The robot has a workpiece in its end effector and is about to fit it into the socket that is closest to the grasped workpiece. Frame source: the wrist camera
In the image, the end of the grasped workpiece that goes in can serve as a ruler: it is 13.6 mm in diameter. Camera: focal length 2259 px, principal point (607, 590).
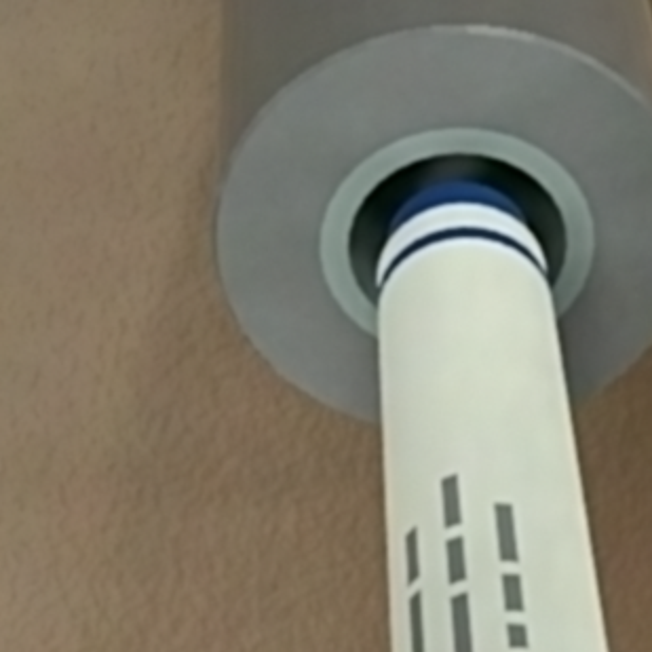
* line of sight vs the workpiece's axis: 33°
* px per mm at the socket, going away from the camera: 10.1
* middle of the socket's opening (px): (458, 247)
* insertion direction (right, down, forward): [-0.11, -0.68, 0.73]
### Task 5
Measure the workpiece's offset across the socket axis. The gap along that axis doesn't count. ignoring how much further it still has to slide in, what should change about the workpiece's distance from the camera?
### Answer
make it farther
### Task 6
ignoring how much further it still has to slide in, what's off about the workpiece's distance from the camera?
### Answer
it's too close
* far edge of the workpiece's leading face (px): (464, 298)
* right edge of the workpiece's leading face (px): (528, 233)
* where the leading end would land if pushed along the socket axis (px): (456, 222)
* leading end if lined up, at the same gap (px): (459, 265)
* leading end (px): (458, 240)
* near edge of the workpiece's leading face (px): (452, 179)
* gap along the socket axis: 0.26 cm
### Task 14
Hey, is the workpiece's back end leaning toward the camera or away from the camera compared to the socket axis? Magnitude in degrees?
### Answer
toward, 1°
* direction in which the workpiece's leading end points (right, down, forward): [-0.10, -0.67, 0.74]
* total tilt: 1°
